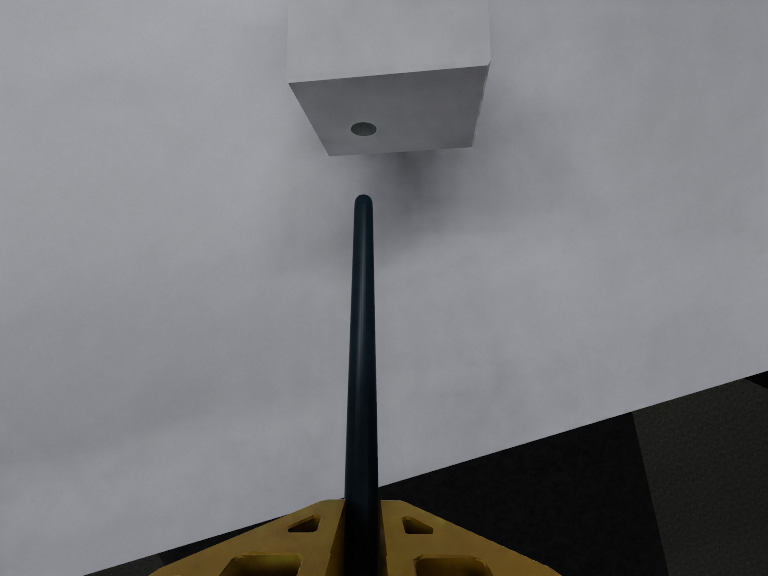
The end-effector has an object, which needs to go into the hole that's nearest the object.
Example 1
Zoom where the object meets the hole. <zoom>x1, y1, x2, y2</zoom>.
<zoom>290, 50, 530, 290</zoom>
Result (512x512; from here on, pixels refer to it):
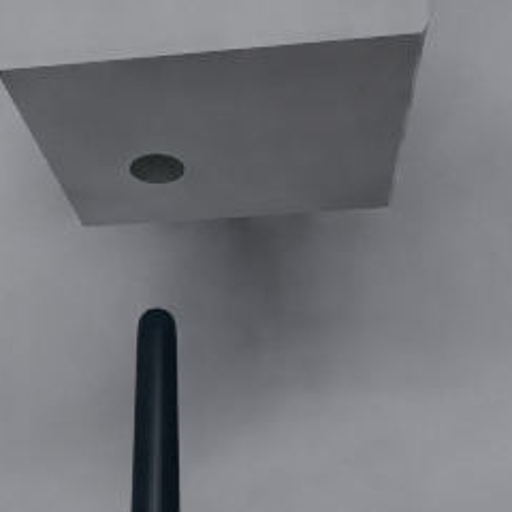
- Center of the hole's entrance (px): [157, 169]
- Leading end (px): [157, 310]
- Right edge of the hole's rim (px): [184, 169]
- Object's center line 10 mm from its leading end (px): [156, 394]
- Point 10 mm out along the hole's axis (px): [157, 252]
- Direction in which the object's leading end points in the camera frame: [0.00, -0.98, 0.18]
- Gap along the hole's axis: 15.8 mm
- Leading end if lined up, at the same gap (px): [157, 302]
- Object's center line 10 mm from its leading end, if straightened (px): [157, 395]
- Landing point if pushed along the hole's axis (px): [157, 180]

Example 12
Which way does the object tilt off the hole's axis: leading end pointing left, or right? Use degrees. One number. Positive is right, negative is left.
0

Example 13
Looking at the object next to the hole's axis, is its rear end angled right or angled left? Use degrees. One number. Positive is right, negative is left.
0

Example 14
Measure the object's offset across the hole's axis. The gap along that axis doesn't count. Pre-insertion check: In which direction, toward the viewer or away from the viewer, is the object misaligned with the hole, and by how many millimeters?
Away from the viewer, 2.5 mm

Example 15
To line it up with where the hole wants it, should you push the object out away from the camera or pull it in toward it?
Pull in

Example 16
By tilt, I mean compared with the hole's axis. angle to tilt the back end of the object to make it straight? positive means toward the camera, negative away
-2°

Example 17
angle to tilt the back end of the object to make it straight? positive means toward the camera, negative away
-2°
